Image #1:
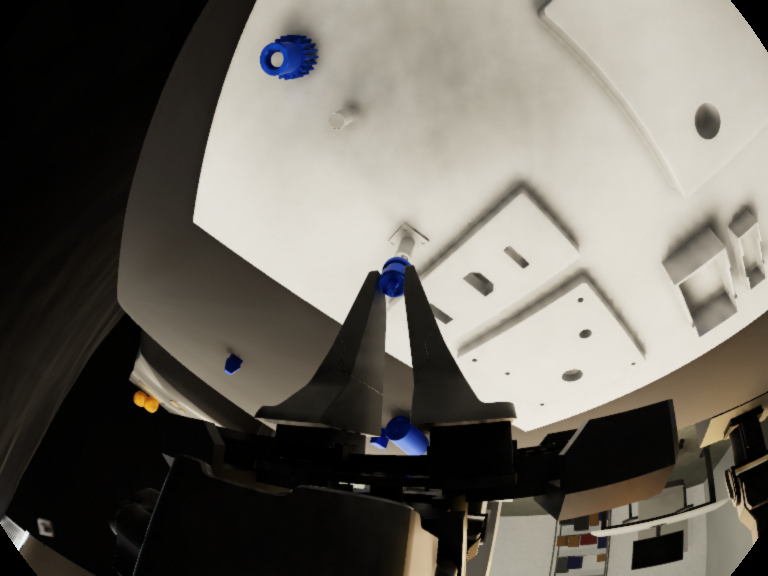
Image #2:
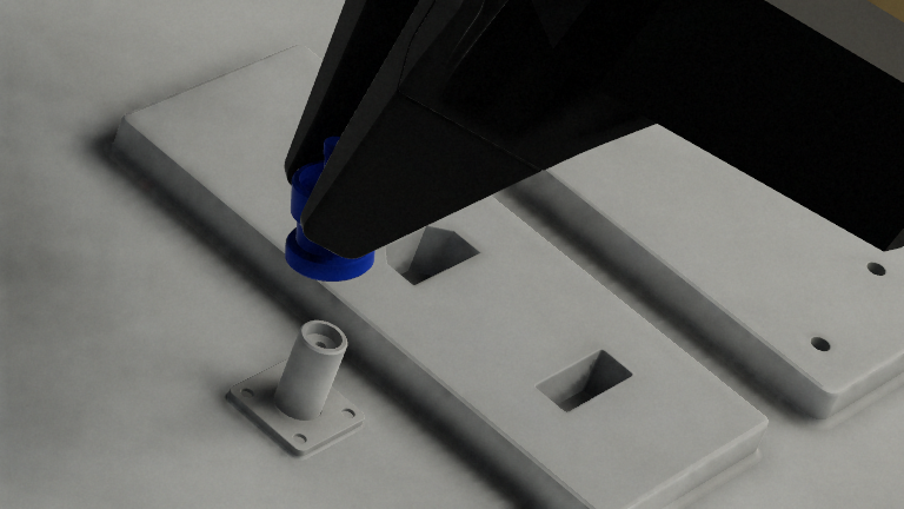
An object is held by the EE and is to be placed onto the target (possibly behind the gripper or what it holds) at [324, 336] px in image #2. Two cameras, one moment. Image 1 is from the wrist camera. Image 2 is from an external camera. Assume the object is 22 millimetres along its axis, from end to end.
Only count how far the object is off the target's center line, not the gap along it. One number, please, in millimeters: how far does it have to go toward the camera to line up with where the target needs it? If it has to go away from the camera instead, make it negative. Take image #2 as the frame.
+1 mm
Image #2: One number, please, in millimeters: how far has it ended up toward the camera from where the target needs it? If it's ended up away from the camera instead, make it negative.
-1 mm
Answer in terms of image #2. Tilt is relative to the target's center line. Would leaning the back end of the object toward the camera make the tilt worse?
No
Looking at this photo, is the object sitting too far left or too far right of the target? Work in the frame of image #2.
It's sitting too far left.
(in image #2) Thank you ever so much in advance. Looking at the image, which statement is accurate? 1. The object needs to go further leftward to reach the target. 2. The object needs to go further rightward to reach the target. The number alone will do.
2
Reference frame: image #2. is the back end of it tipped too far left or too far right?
left
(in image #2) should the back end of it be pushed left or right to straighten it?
right
